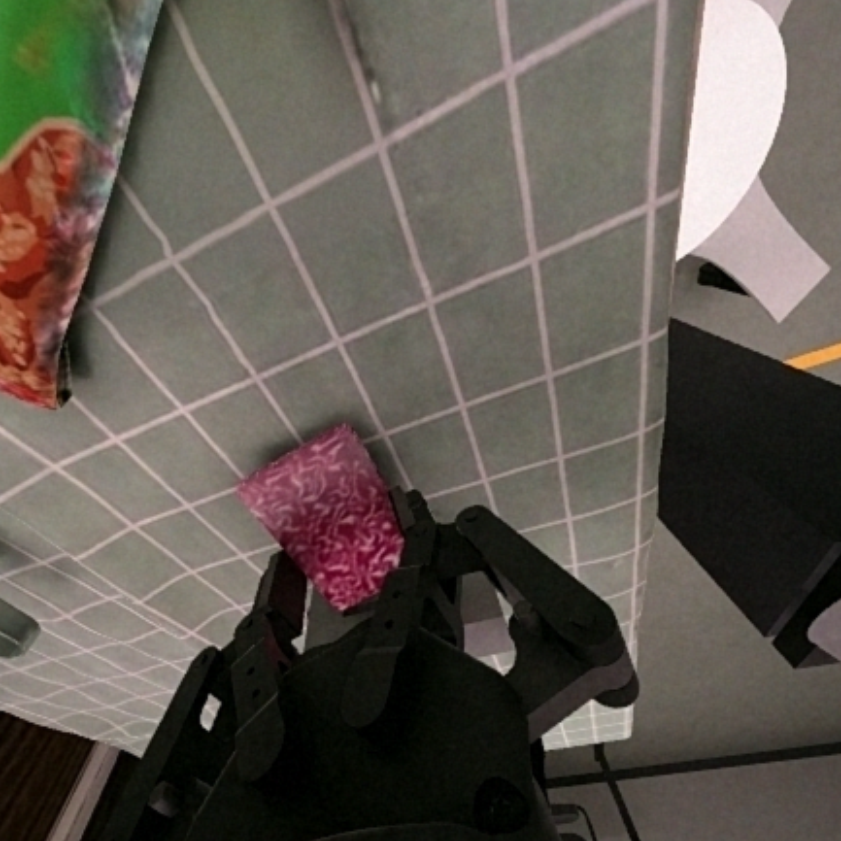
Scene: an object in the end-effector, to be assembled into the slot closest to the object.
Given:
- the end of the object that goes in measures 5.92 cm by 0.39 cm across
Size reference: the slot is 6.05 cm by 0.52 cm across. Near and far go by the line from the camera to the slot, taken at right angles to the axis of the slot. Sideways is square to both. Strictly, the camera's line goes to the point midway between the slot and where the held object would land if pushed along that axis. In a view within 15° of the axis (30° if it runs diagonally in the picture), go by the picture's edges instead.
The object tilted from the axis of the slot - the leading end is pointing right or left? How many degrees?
right, 1°
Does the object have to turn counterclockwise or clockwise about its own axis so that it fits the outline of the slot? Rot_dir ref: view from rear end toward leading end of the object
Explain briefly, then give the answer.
Across its leading end, its midline runs from (340, 609) to (429, 562)
Matched to the slot, that would run from (341, 601) to (430, 569)
So it's rolled about 12° counterclockwise
Final answer: clockwise
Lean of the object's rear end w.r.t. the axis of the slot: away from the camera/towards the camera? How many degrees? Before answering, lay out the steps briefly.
If it were straight, the object would be seen about 38° from end-on
It's seen about 51° from end-on
Its rear end leans 51 - 38 = 13° away from the camera, so its leading end points towards the camera
Final answer: away, 13°
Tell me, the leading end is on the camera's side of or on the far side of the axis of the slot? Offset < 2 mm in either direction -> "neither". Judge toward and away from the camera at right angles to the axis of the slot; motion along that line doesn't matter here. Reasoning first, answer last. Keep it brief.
Leading end at (384, 585), slot at (393, 600)
Gap along the axis ≈ 7.3 mm
Pushed straight in, it lands at (389, 593)
Its miss has a component of 9.1 px away from the camera
Scale that way ≈ 1.57 px/mm
Offset = 9.1 / 1.57 = 5.8 mm
Final answer: far side
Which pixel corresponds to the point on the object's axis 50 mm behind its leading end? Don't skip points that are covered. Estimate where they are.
(335, 518)
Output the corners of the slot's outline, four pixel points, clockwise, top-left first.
(343, 608), (447, 583), (449, 592), (342, 617)
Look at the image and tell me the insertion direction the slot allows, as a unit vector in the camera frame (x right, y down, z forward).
[0.36, 0.74, 0.57]
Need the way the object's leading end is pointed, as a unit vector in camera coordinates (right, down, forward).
[0.48, 0.79, 0.38]
